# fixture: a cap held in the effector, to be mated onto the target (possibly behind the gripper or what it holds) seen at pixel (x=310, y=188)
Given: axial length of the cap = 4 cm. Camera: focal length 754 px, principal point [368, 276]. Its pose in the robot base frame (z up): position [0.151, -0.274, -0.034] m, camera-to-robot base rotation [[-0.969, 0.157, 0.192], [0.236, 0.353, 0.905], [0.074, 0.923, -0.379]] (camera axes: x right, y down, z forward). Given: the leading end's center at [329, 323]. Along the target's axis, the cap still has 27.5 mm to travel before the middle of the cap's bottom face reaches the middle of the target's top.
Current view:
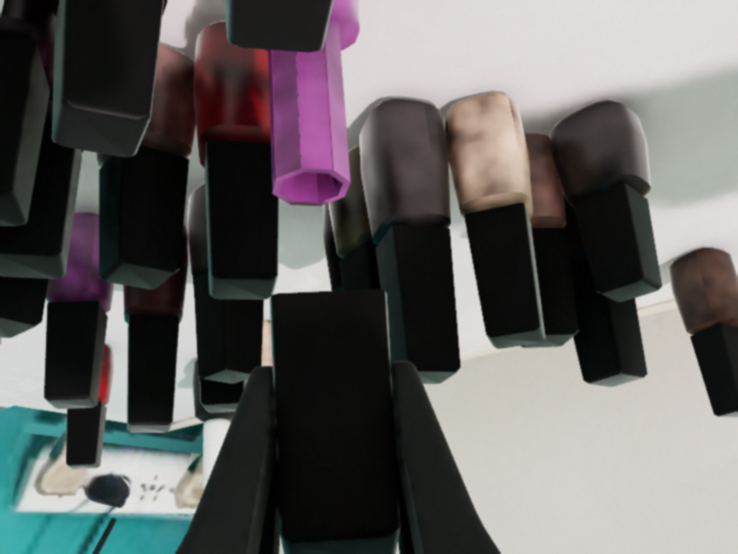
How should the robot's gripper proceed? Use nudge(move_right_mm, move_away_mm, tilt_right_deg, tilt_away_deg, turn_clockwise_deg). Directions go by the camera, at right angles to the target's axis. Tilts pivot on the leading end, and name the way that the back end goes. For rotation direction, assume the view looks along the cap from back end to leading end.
nudge(-2.0, 0.4, 0, 15, 0)
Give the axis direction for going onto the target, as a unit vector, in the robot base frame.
[0.00, 0.00, -1.00]
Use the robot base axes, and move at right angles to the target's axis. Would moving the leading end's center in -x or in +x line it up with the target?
+x
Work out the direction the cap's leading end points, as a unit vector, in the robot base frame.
[0.06, 0.25, -0.97]
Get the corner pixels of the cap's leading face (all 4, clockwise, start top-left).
[268, 293], [387, 288], [382, 350], [277, 355]
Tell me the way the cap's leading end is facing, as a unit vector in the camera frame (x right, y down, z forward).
[-0.08, -0.80, 0.60]
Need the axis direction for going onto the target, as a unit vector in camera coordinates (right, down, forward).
[-0.07, -0.92, 0.38]
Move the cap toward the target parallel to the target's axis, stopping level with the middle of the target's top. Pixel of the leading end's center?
[321, 186]
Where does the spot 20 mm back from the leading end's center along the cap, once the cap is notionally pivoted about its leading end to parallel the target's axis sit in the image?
[335, 438]
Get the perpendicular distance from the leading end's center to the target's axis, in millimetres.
2
